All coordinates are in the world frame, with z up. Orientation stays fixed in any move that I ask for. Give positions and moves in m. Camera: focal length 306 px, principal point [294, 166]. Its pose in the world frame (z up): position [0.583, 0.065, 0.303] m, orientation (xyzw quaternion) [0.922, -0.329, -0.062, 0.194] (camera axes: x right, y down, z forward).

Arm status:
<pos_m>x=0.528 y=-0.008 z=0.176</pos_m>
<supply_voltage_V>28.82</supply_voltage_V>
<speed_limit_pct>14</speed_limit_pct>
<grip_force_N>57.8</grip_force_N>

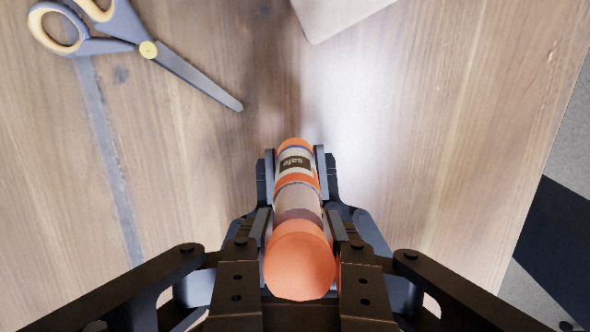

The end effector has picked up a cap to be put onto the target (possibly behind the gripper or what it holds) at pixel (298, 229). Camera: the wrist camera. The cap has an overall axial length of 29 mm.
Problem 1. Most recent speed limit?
14%
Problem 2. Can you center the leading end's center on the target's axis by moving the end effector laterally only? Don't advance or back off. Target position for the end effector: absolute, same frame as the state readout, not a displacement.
x=0.531 y=-0.005 z=0.176
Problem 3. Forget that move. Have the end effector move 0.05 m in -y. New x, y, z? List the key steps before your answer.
Now at x=0.528 y=-0.008 z=0.176
Move by x=0.000 y=-0.050 z=0.000
x: 0.528 + 0.000 = 0.528
y: -0.008 - 0.050 = -0.058
z: 0.176 + 0.000 = 0.176
So: x=0.528 y=-0.058 z=0.176
